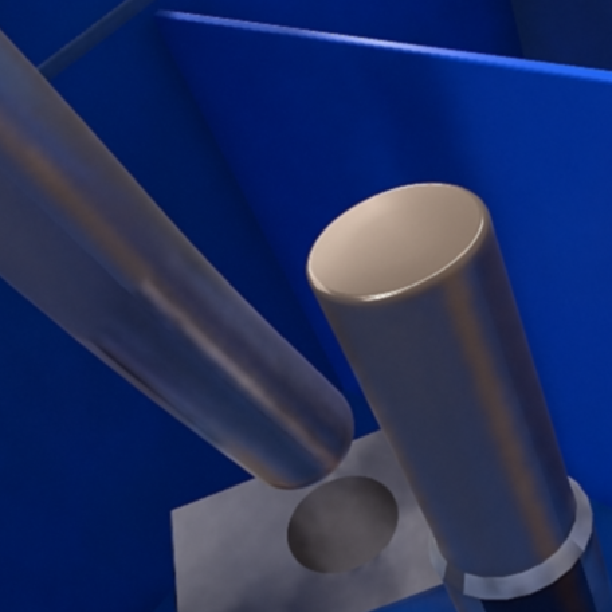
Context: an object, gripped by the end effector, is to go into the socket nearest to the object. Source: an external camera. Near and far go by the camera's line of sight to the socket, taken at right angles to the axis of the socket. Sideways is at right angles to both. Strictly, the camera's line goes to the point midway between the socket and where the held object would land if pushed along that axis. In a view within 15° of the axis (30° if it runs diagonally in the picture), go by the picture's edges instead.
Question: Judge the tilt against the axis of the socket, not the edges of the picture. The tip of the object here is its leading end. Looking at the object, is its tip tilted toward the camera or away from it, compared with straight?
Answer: away
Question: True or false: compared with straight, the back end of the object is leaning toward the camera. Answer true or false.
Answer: true
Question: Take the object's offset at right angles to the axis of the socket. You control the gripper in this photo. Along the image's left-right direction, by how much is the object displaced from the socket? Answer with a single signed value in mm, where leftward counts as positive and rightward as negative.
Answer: -1.7 mm
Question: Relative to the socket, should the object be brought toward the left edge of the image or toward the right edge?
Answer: It should be brought toward the left edge.
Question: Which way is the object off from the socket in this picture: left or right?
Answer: right
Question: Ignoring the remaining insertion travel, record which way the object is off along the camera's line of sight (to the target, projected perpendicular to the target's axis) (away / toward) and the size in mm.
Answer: Toward, 1.7 mm
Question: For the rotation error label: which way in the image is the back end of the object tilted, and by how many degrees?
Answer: Left, 11°
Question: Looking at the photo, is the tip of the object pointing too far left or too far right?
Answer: It's pointing too far right.
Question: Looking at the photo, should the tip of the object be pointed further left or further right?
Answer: It should be pointed further left.
